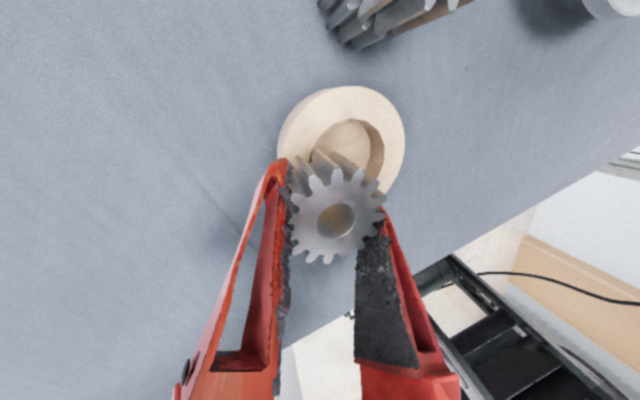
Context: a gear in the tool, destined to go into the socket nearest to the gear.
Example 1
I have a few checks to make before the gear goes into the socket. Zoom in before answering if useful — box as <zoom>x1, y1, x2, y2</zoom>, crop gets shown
<zoom>160, 30, 440, 310</zoom>
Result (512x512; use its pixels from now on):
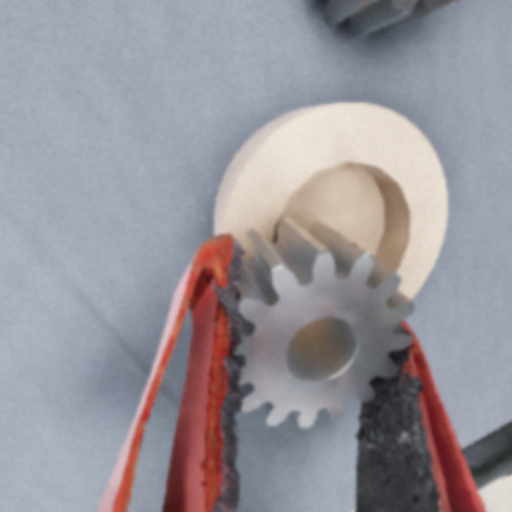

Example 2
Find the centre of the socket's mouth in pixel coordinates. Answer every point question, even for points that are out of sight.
(344, 243)

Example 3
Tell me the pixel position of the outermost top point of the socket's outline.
(351, 161)

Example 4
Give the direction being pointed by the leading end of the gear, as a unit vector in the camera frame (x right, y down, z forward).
[-0.28, -0.46, 0.84]

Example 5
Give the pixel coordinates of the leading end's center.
(289, 298)

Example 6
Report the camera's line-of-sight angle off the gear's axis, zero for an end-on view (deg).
30 degrees

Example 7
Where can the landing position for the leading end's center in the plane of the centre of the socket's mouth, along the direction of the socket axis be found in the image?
(276, 280)

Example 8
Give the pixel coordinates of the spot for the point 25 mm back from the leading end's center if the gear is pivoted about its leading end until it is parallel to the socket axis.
(325, 350)

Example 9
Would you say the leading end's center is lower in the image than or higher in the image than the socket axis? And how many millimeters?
Lower, 9.2 mm

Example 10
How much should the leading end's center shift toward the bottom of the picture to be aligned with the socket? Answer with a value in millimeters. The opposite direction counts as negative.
-9.2

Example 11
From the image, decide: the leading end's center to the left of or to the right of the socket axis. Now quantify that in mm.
Left, 21.2 mm

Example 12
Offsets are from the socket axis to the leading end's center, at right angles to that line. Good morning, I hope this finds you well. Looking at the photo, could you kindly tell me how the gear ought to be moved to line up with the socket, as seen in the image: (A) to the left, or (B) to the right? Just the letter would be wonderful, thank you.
B

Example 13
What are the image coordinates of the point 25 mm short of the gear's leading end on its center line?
(323, 350)
